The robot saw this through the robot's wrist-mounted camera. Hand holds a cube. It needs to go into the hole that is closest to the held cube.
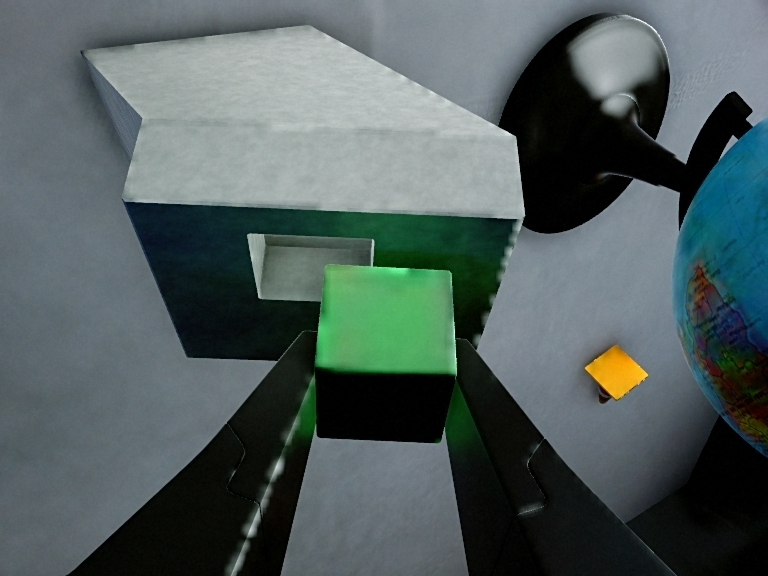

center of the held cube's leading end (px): (384, 306)
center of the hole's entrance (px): (312, 271)
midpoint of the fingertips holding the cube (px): (393, 345)
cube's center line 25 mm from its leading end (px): (382, 400)
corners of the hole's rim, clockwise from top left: (246, 233), (374, 238), (370, 303), (258, 299)
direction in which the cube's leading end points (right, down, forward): [0.02, -0.75, 0.66]
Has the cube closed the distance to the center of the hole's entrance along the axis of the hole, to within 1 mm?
no
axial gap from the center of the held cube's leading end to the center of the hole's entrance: 9 mm
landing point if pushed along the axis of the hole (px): (385, 272)
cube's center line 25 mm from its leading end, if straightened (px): (383, 409)
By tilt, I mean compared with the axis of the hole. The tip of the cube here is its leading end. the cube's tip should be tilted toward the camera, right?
yes
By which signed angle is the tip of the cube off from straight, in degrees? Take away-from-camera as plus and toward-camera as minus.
+9.4°
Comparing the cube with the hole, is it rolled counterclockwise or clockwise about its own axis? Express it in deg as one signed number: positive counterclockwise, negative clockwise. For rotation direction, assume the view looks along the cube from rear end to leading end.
0.0
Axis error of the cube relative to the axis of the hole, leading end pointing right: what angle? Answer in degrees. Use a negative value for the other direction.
1.0
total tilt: 9.5°
